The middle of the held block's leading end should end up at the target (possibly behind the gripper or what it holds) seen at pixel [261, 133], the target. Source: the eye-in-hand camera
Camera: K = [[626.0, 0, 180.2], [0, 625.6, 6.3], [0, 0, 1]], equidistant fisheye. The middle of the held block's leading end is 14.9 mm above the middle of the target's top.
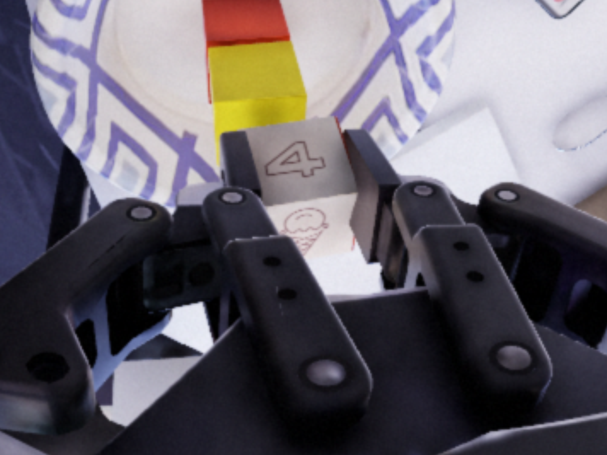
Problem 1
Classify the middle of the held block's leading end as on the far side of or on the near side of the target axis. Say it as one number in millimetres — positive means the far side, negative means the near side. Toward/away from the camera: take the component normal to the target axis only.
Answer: -3.7
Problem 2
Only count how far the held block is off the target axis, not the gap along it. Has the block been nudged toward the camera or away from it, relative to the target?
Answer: Toward it
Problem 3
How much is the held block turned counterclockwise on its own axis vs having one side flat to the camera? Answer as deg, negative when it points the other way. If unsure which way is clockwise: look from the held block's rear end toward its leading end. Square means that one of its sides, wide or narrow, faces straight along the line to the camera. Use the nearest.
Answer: -7.6
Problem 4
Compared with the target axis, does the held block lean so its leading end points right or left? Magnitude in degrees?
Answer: 0.7° left
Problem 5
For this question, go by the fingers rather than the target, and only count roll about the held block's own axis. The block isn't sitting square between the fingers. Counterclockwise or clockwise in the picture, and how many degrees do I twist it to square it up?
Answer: Clockwise, 7.7°
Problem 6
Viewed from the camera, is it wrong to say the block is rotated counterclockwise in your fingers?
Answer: No
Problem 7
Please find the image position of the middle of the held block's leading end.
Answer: (286, 155)
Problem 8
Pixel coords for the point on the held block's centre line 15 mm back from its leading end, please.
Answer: (294, 193)
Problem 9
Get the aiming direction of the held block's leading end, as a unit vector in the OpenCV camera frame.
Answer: [-0.04, -0.55, 0.84]
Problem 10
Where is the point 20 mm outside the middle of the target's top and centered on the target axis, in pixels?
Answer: (269, 180)
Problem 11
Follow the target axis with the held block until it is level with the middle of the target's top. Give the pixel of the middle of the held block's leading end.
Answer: (279, 121)
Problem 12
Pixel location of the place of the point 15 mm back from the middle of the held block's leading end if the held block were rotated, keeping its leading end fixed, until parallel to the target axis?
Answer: (294, 193)
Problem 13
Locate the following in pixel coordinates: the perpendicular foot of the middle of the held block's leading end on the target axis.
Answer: (266, 167)
